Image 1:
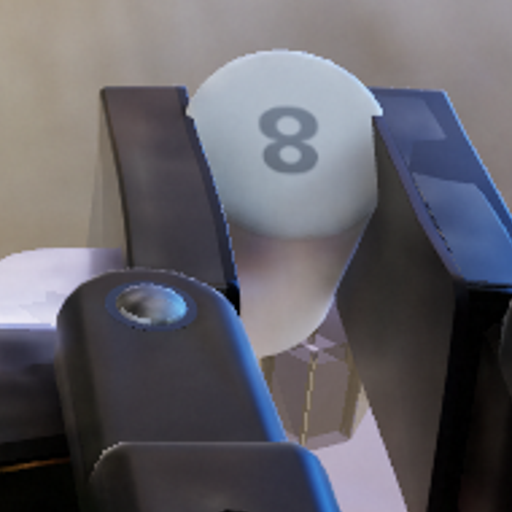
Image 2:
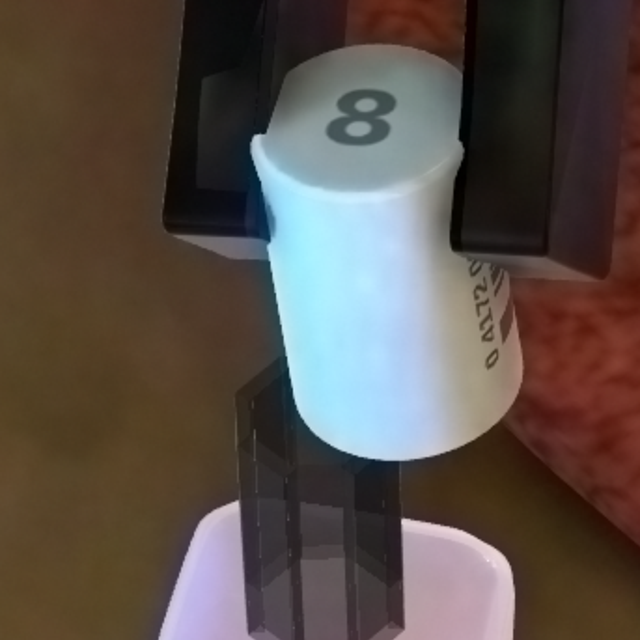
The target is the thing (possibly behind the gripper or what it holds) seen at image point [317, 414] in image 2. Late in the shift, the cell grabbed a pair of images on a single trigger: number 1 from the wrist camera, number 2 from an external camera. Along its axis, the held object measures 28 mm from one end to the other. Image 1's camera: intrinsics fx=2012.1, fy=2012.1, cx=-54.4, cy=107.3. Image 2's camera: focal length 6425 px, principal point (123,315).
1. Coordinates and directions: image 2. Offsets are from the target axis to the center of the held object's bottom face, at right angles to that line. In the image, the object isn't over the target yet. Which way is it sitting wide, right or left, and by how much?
Right, 7.1 mm
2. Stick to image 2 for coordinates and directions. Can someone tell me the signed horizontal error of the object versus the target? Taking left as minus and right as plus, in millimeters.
+7.1 mm
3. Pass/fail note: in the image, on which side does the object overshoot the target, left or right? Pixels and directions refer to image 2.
Right
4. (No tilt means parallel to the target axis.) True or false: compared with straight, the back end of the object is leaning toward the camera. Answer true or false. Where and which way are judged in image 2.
false
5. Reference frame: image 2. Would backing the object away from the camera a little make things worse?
No
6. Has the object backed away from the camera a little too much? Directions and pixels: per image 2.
No
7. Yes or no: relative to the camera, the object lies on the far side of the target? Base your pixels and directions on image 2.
No
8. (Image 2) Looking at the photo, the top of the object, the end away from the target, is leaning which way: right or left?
left
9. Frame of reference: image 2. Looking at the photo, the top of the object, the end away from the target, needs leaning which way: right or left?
right
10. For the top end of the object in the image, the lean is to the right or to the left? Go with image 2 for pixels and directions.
left
